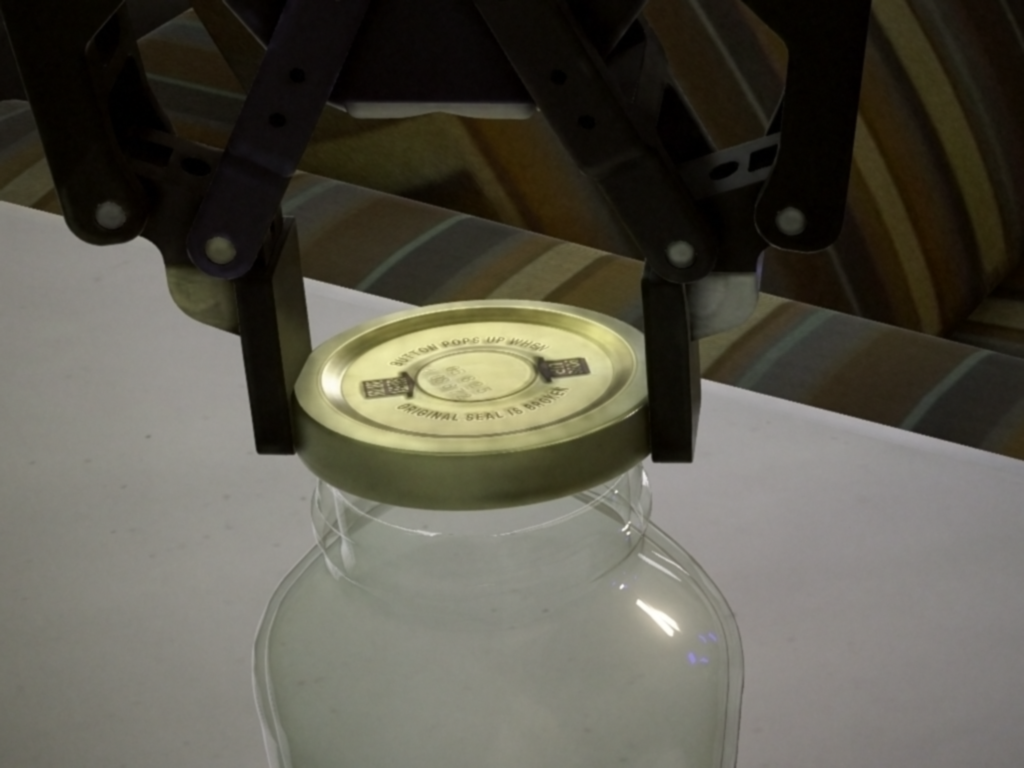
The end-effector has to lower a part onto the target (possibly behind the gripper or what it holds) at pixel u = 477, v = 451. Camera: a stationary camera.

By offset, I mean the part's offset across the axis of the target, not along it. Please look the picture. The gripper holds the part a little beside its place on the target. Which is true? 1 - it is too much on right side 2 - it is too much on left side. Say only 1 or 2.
1
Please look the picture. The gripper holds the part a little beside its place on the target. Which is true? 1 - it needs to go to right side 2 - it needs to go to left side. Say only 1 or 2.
2
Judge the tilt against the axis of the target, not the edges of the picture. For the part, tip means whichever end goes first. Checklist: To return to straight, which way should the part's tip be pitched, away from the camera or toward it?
The tip should be pitched 5° away from the camera.
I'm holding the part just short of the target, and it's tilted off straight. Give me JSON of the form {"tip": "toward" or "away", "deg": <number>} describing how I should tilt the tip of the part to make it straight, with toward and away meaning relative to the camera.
{"tip": "away", "deg": 5}
